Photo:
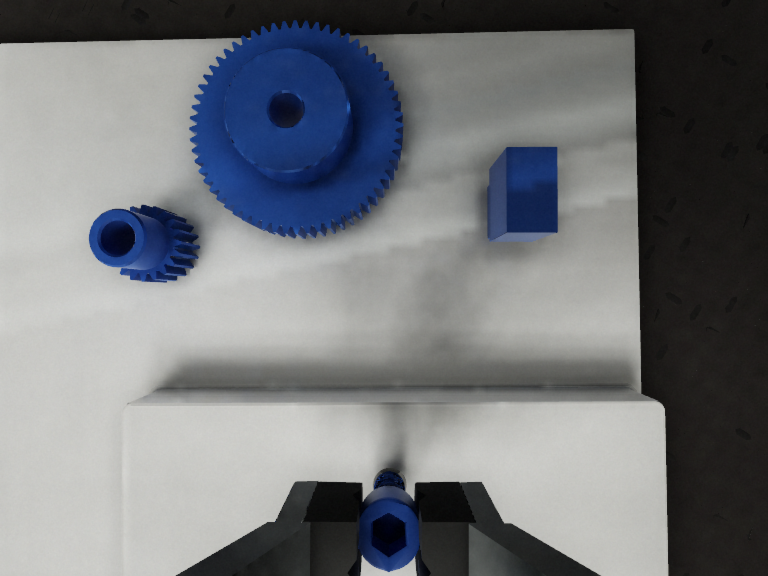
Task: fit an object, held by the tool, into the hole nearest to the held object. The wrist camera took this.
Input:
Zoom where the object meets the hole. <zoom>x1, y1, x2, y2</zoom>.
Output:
<zoom>320, 396, 500, 576</zoom>
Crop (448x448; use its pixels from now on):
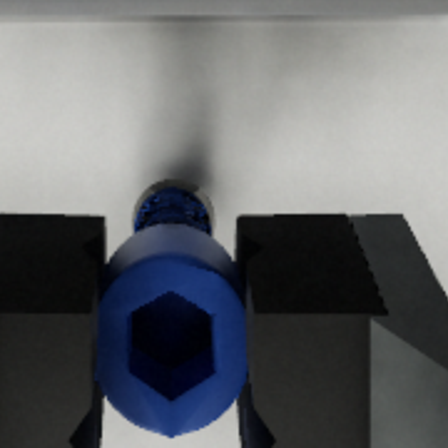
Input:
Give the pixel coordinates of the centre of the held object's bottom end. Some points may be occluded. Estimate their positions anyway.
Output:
(172, 227)
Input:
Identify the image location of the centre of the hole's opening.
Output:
(174, 221)
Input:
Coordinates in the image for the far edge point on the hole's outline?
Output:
(173, 262)
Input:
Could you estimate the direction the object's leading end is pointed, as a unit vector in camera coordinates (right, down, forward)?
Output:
[0.02, 0.21, 0.98]
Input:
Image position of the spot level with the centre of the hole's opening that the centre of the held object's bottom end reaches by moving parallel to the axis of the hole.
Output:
(172, 216)
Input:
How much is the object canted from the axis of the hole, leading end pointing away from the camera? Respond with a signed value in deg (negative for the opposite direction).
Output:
11
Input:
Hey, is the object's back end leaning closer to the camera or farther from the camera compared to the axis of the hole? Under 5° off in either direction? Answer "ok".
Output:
closer
